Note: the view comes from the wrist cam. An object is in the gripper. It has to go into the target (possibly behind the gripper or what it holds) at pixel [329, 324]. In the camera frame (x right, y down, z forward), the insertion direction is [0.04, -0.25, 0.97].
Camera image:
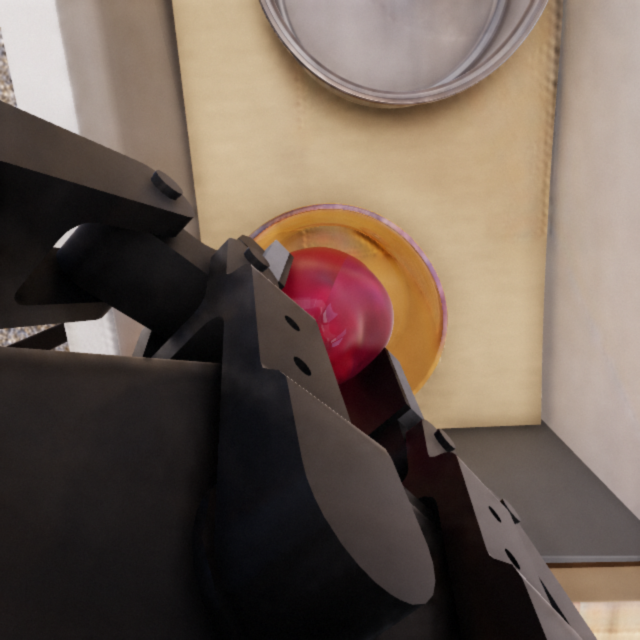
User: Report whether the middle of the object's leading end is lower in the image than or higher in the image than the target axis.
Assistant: Higher

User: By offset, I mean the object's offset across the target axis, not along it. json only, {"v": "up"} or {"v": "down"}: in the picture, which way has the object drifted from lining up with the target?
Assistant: {"v": "up"}

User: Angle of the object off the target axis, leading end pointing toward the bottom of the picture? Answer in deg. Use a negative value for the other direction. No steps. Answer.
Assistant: -0.2

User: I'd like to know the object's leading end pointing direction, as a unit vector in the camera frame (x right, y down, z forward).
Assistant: [0.13, -0.25, 0.96]

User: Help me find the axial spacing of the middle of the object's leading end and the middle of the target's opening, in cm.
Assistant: 1.0

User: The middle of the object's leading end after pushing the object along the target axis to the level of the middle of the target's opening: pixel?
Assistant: (319, 304)

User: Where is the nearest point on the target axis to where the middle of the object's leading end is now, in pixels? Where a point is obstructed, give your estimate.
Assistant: (329, 331)

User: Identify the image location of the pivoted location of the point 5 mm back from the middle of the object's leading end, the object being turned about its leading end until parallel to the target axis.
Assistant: (317, 314)

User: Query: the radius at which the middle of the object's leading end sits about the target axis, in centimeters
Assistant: 0.8
